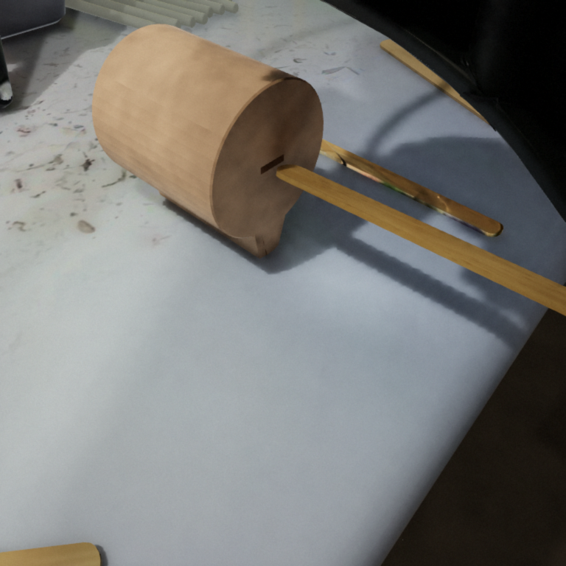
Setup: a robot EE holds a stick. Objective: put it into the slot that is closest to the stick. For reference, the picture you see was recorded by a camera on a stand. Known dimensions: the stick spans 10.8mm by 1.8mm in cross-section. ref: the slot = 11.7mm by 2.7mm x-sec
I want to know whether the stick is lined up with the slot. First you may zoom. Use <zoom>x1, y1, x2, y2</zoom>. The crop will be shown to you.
<zoom>230, 100, 390, 260</zoom>
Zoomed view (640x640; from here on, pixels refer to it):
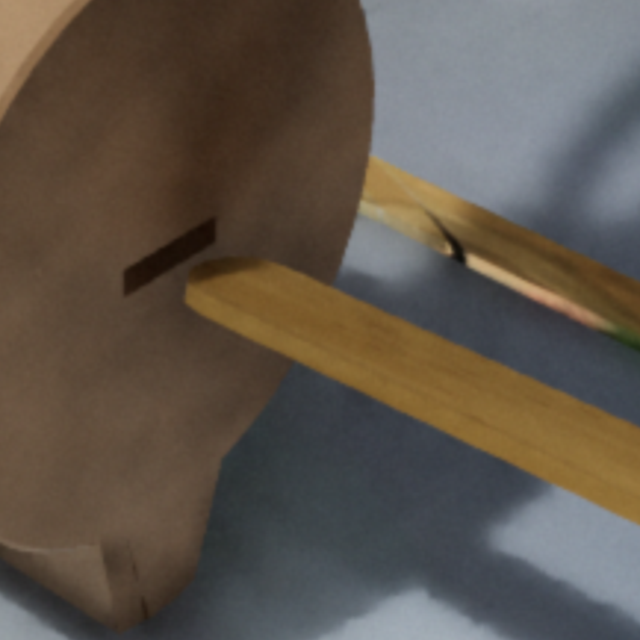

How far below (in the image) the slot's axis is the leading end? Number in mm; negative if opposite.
-0.2

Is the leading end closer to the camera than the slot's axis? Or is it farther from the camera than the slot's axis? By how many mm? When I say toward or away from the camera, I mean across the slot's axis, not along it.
0.4 mm farther

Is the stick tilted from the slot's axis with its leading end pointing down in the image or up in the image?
Down

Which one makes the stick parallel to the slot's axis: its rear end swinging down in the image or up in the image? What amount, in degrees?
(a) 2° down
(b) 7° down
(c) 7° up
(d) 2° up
a

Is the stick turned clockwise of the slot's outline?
Yes.

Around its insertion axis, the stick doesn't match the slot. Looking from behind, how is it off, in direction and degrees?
Clockwise by 13°
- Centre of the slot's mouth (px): (170, 256)
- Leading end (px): (202, 270)
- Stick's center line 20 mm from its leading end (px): (396, 361)
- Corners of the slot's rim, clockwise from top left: (123, 270), (216, 214), (215, 242), (123, 298)
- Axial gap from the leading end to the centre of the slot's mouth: 3.3 mm
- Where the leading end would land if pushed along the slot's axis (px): (173, 255)
